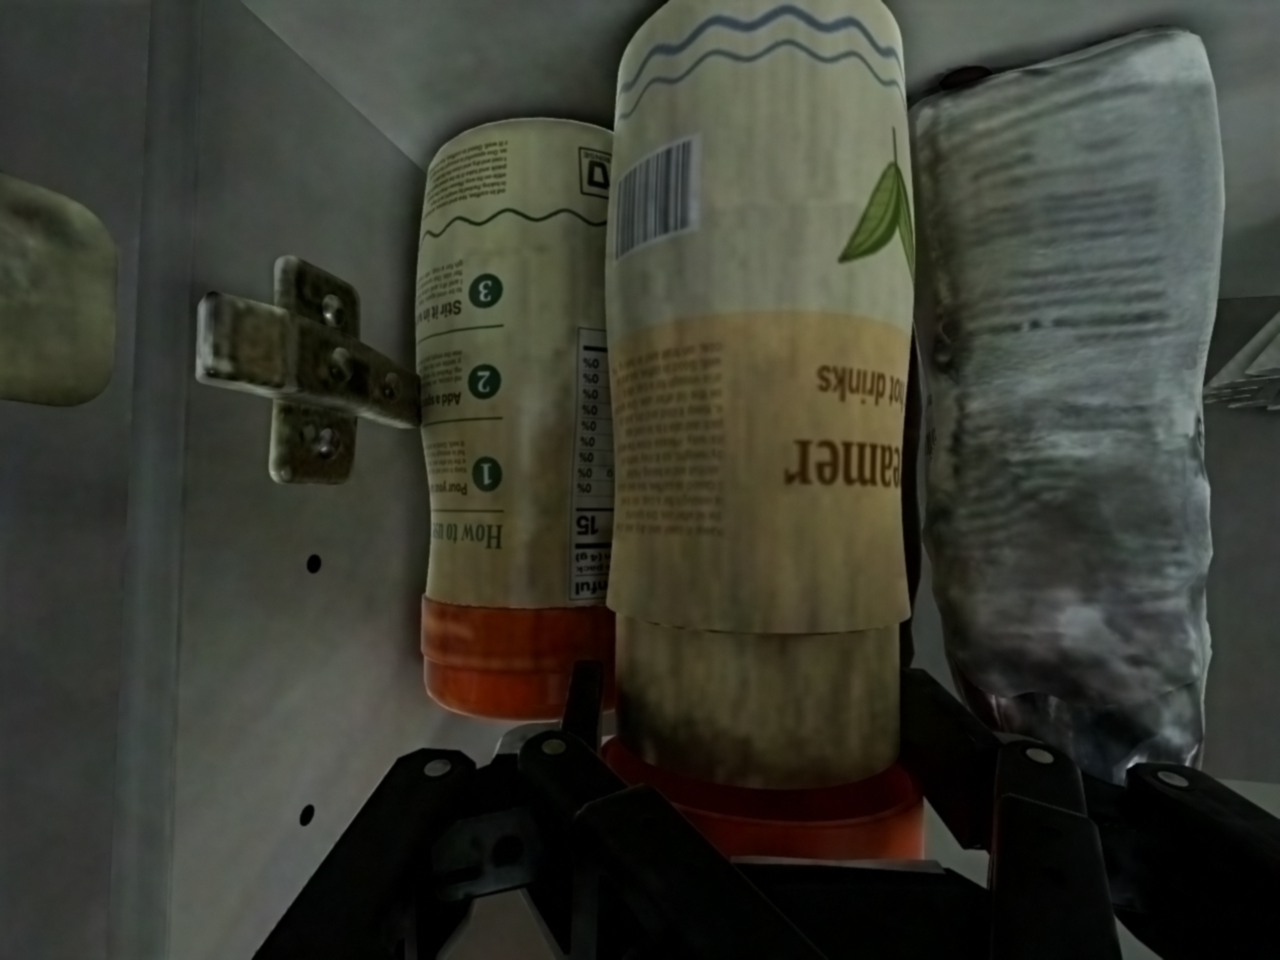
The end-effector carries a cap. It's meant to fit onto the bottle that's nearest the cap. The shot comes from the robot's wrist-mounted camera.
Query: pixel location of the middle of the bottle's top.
(753, 727)
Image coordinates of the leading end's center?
(753, 758)
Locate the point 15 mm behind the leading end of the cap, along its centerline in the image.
(751, 825)
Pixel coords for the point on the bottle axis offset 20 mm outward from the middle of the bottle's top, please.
(753, 809)
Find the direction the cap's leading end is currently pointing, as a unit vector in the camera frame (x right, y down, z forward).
[0.04, -0.99, 0.12]
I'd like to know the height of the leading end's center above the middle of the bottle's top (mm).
5.2 mm
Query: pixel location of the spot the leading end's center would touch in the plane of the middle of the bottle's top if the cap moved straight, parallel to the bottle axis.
(753, 736)
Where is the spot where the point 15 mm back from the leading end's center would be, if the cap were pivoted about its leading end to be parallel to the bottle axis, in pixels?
(753, 823)
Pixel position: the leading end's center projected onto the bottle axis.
(753, 748)
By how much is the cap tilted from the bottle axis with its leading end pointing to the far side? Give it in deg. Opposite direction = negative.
5
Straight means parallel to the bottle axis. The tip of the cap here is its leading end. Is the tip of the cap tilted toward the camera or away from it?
away
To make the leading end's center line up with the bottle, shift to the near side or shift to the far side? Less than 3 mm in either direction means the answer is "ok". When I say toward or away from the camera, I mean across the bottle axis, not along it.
Far side
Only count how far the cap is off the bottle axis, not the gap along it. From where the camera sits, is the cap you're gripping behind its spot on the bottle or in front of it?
In front
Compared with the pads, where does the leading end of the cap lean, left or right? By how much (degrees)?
Right, 1 degree
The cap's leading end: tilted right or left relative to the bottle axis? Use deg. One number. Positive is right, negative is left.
1
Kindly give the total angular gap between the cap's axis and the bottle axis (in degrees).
5 degrees
